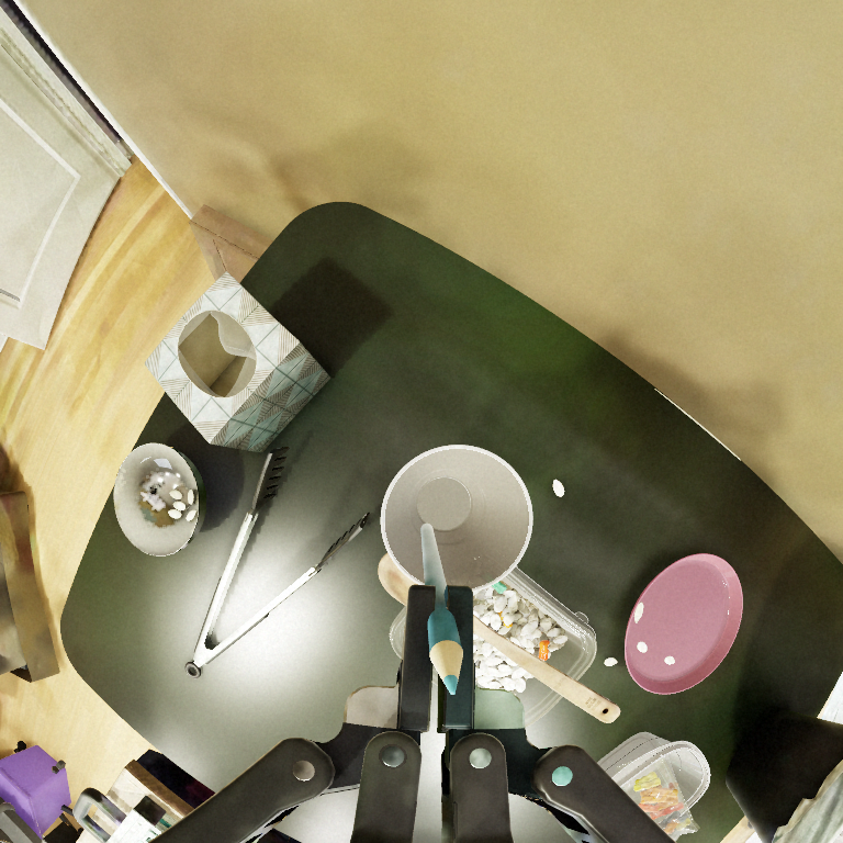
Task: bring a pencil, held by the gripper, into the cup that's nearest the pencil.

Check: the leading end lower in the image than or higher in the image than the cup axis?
lower
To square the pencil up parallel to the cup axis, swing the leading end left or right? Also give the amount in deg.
right, 1 degree
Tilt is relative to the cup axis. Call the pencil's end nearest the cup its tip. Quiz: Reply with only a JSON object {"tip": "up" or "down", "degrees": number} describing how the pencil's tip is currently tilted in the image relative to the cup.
{"tip": "up", "degrees": 3}
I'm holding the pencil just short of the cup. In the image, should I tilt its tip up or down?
Down
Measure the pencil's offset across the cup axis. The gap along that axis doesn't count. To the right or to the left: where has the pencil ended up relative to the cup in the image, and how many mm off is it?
To the left, 20.1 mm
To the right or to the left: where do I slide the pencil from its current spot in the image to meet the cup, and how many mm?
To the right, 20.1 mm
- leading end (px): (426, 528)
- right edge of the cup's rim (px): (529, 519)
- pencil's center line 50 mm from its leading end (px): (429, 547)
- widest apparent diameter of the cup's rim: 146 px
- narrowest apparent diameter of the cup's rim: 141 px
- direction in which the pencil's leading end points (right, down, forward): [-0.01, 0.09, 1.00]
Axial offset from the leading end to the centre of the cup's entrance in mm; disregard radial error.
Unclear when looking along the axis: roughly 11 to 39 mm. A side view would help.
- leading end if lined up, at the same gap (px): (461, 526)
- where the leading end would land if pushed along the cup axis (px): (426, 523)
